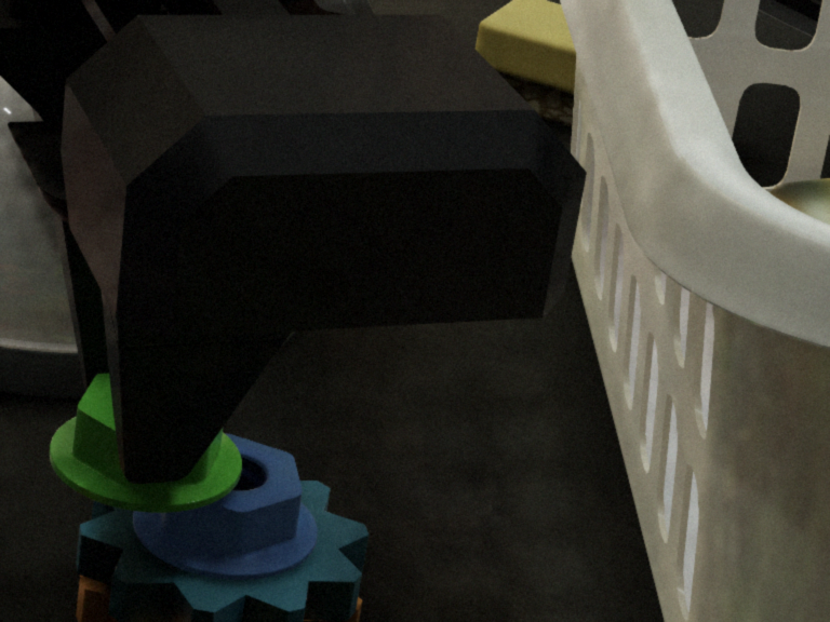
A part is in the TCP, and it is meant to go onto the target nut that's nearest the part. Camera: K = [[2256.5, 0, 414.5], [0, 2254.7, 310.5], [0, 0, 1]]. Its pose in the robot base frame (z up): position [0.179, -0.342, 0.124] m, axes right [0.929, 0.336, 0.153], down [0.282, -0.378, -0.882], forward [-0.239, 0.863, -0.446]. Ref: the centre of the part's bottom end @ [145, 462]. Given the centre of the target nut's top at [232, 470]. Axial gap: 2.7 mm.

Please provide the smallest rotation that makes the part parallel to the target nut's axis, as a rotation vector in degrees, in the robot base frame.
[0, 0, 0]
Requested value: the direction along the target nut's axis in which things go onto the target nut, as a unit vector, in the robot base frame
[0.00, 0.00, -1.00]
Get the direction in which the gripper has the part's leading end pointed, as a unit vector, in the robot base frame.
[0.00, 0.00, -1.00]
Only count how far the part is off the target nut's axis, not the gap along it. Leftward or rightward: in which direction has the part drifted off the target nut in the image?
Leftward
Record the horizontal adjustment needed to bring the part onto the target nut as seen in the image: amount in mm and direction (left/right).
16 mm right
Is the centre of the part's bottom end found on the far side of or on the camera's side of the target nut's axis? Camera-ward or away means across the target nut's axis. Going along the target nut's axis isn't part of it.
camera's side
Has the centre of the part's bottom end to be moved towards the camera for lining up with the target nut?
no
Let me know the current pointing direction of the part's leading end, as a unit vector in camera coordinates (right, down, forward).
[-0.16, 0.88, 0.44]
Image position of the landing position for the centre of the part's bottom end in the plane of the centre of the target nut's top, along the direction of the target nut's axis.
[144, 475]
